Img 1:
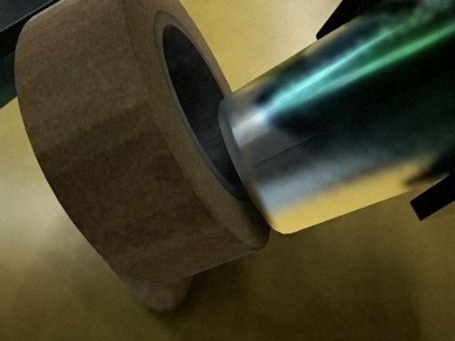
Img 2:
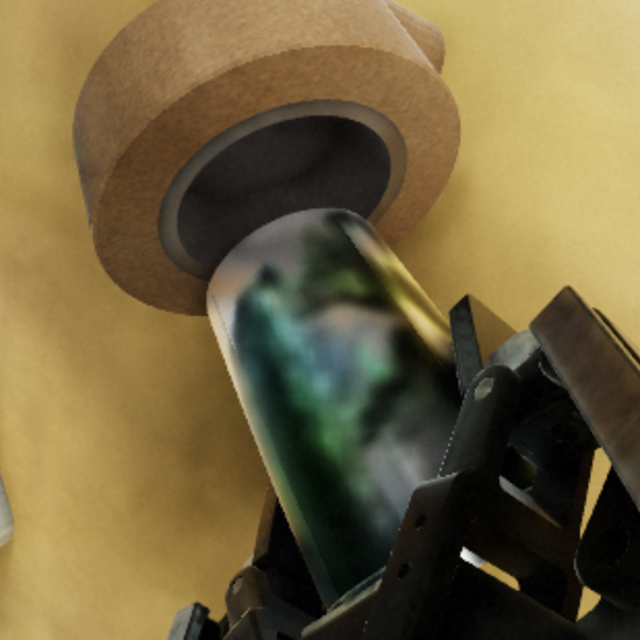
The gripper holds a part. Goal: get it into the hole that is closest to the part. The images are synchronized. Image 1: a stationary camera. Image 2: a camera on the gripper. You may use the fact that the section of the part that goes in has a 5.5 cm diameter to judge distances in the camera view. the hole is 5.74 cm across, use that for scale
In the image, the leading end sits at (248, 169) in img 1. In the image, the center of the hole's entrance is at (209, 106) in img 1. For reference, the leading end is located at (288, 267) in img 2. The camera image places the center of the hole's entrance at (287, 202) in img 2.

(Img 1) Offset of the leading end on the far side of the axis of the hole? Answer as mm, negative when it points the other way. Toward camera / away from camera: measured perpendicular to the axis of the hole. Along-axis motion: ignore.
+8

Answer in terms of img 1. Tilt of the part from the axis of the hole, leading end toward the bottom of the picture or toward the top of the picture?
Down

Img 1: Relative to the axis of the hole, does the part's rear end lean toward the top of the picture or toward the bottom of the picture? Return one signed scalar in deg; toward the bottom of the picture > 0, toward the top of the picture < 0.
-3

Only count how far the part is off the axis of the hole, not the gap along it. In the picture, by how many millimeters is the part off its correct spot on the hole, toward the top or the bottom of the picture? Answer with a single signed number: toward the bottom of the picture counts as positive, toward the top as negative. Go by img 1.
+25 mm

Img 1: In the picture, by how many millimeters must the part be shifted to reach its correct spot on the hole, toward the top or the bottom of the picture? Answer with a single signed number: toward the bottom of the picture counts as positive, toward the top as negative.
-25 mm

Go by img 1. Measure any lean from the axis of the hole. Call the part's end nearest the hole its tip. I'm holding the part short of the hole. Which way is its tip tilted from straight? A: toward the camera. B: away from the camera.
A

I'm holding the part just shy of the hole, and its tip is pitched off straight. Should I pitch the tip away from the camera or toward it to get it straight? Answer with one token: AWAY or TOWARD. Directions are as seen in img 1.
AWAY
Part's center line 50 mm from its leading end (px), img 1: (385, 103)
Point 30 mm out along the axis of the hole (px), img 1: (293, 67)
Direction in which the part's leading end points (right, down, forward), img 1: [-0.88, 0.43, 0.21]
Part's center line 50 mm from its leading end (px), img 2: (371, 416)
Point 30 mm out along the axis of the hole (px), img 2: (331, 297)
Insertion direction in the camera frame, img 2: [-0.40, -0.74, 0.54]
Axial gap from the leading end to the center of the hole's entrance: 2 mm
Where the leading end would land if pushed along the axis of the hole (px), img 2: (286, 262)
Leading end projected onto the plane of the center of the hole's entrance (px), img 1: (243, 171)
